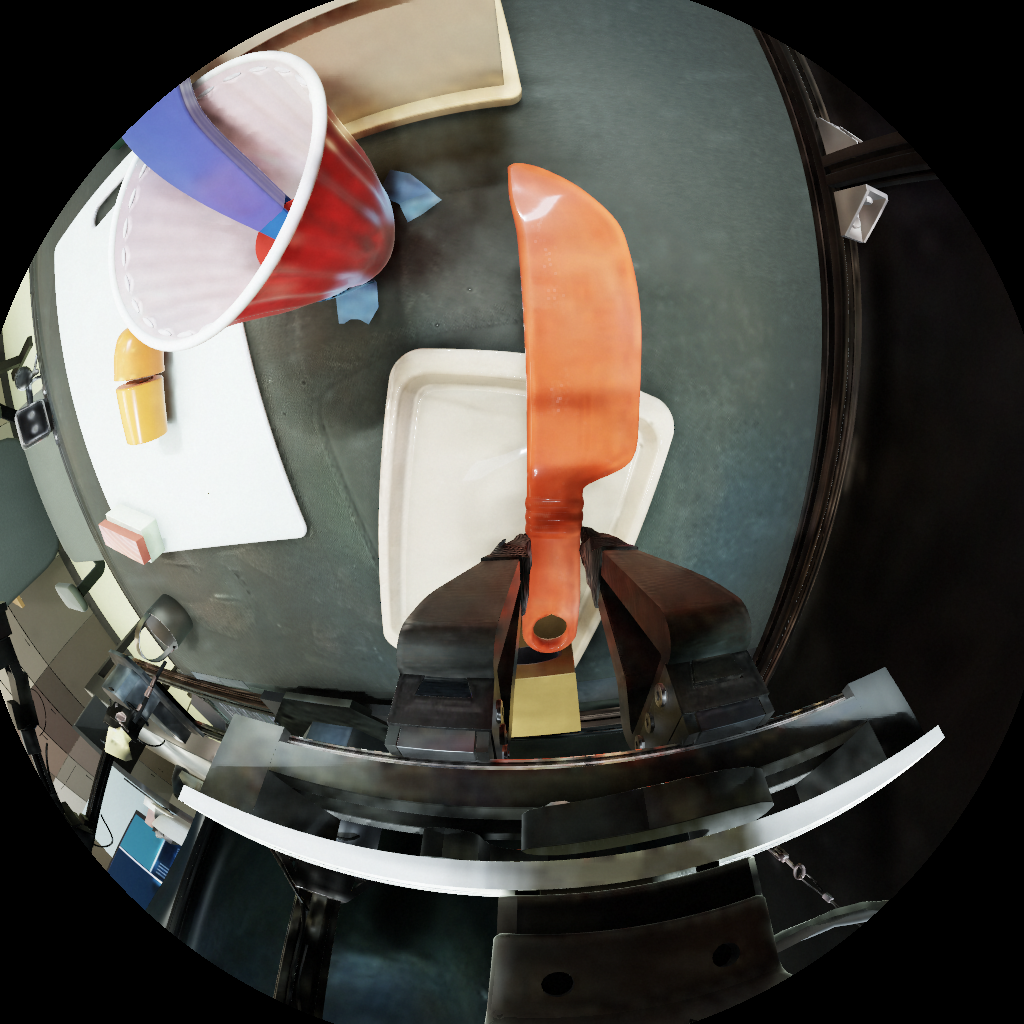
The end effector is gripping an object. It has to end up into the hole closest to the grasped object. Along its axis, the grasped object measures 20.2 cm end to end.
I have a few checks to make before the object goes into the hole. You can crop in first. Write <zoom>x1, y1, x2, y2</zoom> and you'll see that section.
<zoom>440, 470, 660, 690</zoom>
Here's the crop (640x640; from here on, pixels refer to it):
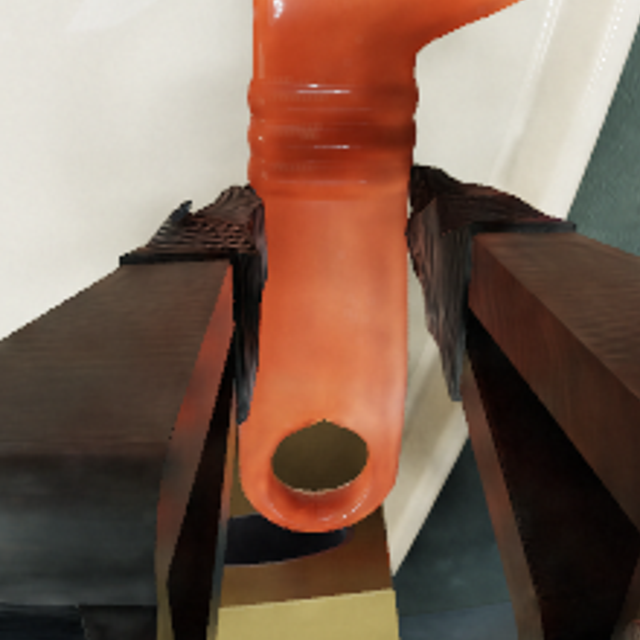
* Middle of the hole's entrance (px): (261, 538)
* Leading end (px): (312, 522)
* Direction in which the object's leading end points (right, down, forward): [-0.01, 0.91, 0.42]

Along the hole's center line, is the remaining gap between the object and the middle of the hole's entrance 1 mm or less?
Yes
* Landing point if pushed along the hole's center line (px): (313, 525)
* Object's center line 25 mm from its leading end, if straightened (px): (293, 416)
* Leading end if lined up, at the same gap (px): (261, 535)

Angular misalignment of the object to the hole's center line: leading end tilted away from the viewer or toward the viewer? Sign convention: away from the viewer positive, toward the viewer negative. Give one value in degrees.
-2.4

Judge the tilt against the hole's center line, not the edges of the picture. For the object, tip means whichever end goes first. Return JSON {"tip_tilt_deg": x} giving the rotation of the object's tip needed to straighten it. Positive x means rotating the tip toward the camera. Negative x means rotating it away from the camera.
{"tip_tilt_deg": -2.4}

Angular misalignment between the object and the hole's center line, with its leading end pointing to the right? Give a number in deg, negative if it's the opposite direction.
-11.0
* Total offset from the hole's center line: 8.8 mm
